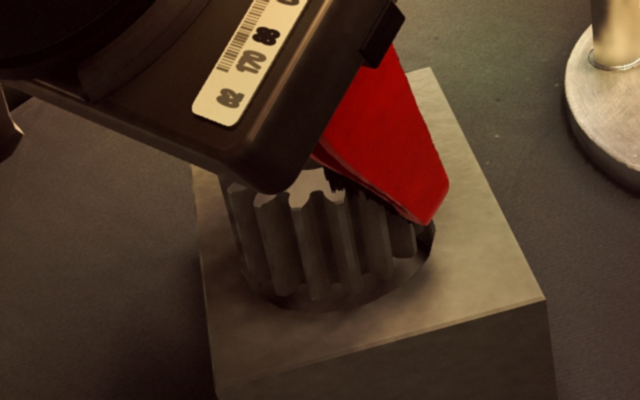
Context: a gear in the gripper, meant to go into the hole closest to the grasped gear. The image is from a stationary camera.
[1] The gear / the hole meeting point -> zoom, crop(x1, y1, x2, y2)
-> crop(190, 60, 530, 400)
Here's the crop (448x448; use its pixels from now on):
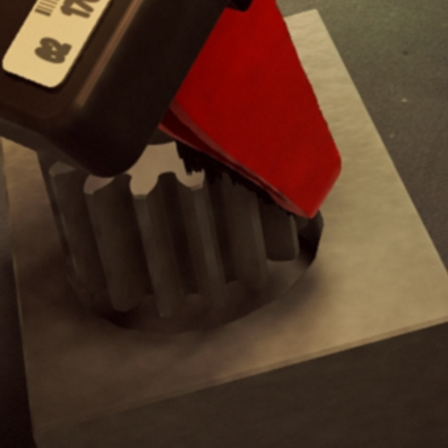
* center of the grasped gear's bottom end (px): [185, 235]
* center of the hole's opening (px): [193, 240]
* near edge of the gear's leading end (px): [207, 313]
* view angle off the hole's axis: 51°
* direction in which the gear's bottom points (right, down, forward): [0.16, 0.79, 0.59]
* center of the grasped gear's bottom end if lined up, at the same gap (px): [189, 224]
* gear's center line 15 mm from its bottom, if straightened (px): [167, 168]
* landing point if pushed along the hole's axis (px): [190, 251]

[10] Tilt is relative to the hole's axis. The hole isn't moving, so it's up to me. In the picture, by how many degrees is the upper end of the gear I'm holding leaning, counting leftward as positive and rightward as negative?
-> -3°

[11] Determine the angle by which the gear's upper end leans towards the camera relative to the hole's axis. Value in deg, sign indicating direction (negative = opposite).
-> -1

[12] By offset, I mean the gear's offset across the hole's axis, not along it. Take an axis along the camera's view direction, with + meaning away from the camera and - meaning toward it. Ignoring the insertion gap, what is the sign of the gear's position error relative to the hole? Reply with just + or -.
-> -

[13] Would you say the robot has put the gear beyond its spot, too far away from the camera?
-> No
